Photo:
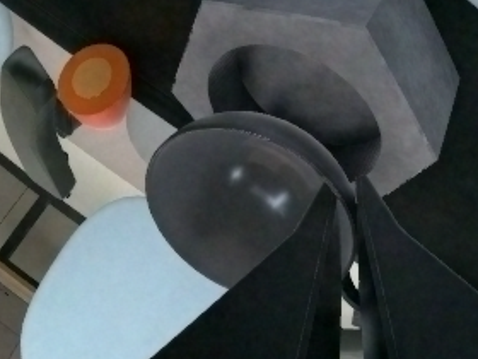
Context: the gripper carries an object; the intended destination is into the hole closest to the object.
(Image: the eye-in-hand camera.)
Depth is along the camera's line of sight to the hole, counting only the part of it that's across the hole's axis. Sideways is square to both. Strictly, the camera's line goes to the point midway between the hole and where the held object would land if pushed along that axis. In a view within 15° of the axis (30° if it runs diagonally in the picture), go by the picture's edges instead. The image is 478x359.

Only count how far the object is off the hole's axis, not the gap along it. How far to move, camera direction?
10.5 mm toward the camera.
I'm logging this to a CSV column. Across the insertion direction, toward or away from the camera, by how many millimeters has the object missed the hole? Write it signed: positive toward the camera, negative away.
-10.5
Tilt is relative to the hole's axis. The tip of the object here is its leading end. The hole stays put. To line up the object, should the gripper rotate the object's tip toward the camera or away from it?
Rotate the tip 17° toward the camera.
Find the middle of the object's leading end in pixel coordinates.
(280, 162)
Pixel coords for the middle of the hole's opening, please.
(289, 122)
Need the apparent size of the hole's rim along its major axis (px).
191
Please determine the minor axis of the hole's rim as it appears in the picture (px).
116
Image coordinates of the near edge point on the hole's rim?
(324, 62)
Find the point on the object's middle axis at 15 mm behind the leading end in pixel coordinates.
(260, 196)
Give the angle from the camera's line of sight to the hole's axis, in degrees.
52
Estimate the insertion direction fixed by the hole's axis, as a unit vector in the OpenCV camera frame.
[0.37, -0.72, 0.59]
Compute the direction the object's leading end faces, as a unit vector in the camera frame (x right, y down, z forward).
[0.26, -0.54, 0.80]
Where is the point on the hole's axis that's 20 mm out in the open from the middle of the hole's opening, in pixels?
(254, 182)
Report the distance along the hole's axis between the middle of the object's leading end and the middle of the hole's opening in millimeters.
4.8 mm
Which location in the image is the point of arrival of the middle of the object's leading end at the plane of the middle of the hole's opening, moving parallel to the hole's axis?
(288, 149)
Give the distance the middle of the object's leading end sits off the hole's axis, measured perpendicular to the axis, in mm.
10.9
